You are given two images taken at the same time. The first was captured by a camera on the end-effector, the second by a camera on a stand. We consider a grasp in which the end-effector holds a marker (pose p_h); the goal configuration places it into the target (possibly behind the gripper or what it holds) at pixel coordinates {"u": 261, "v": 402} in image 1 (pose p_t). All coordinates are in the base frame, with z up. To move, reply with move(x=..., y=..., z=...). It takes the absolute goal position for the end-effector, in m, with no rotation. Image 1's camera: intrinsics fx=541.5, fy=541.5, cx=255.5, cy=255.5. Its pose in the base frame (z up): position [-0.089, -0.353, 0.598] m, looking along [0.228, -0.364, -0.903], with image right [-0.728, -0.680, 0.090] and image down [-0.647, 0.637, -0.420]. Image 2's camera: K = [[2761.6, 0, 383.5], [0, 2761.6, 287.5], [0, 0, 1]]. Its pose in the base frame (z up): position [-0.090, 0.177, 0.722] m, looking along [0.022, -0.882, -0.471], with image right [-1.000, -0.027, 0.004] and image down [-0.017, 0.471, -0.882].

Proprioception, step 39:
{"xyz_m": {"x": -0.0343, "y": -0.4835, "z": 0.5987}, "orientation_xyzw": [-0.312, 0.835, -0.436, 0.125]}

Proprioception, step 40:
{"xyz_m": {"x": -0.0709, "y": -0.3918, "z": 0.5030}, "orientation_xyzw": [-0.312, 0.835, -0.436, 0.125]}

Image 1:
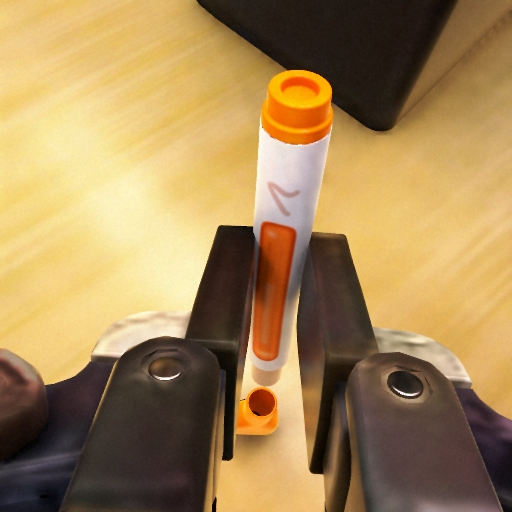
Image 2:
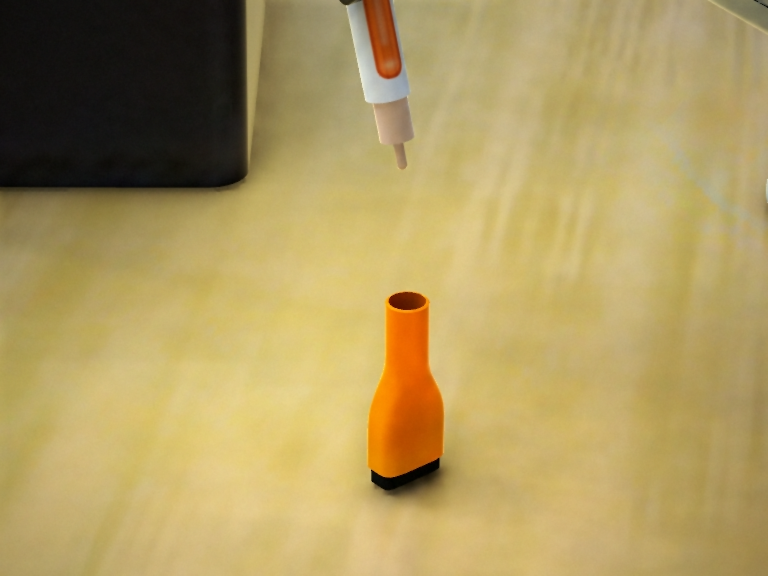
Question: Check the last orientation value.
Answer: [-0.312, 0.835, -0.436, 0.125]

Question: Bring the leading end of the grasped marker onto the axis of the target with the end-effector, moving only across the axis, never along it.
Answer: move(x=-0.0721, y=-0.3946, z=0.5030)
